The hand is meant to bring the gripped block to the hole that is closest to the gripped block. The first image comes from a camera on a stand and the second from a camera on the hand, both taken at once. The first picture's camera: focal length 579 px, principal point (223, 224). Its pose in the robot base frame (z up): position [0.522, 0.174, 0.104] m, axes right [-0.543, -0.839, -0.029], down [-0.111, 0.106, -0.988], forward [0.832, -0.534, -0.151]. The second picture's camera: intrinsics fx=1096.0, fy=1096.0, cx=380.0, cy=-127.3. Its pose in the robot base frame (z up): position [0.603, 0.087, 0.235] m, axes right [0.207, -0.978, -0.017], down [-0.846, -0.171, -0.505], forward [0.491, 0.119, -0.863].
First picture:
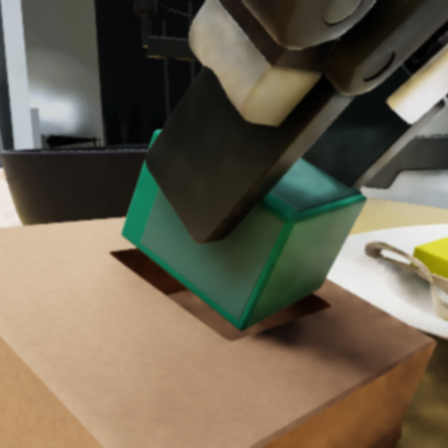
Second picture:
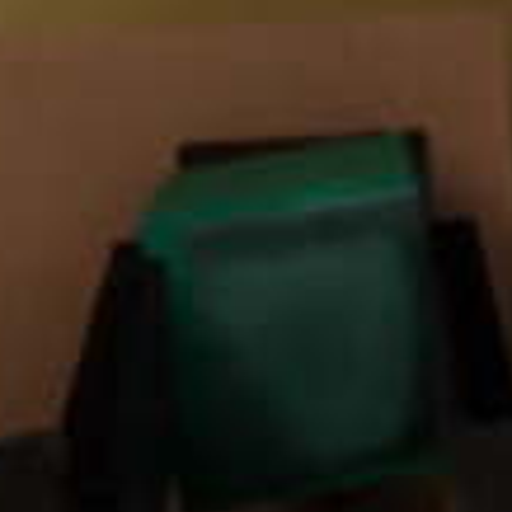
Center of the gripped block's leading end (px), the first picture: (224, 263)
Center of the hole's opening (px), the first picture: (222, 279)
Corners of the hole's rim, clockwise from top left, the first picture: (106, 252), (217, 236), (333, 305), (229, 342)
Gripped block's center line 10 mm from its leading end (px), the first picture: (240, 226)
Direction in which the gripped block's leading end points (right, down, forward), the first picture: [-0.35, 0.84, 0.42]
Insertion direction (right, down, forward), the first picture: [-0.26, 0.91, 0.32]
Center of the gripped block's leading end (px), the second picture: (305, 274)
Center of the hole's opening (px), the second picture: (309, 272)
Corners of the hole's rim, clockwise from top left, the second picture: (176, 143), (430, 128), (447, 405), (181, 425)
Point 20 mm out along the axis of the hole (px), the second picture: (309, 299)
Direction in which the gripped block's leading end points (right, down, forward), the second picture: [-0.04, 0.04, 1.00]
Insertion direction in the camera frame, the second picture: [-0.06, 0.19, 0.98]
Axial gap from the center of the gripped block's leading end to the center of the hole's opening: 3.9 mm
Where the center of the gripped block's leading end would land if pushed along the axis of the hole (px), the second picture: (305, 270)
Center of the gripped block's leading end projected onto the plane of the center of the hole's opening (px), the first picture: (219, 279)
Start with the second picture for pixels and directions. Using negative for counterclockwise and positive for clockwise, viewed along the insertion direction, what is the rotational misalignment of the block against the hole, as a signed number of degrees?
-7°
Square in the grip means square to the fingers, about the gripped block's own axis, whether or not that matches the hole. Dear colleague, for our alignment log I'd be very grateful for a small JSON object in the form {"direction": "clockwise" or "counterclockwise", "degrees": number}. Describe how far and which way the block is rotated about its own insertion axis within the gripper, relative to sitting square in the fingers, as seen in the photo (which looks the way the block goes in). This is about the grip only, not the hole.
{"direction": "counterclockwise", "degrees": 5}
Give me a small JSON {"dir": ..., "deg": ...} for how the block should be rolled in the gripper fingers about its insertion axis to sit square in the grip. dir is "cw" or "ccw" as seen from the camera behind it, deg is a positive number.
{"dir": "cw", "deg": 5}
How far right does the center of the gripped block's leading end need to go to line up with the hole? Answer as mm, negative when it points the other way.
0.6
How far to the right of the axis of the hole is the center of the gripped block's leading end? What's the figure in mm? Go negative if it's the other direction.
-0.6
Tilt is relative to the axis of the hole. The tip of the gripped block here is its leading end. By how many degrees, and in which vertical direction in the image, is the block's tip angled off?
9° up
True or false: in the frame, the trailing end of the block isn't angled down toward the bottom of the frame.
False
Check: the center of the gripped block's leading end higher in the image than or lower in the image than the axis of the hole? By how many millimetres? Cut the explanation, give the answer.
0.4 mm higher
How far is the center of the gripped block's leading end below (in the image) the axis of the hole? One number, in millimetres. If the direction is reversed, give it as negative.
-0.4
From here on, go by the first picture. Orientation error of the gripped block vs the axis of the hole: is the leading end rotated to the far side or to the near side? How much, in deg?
6° to the far side
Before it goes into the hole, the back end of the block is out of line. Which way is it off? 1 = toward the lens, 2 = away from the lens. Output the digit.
1
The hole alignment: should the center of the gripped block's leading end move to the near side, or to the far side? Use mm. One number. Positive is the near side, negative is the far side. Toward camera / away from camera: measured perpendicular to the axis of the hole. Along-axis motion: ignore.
-0.2
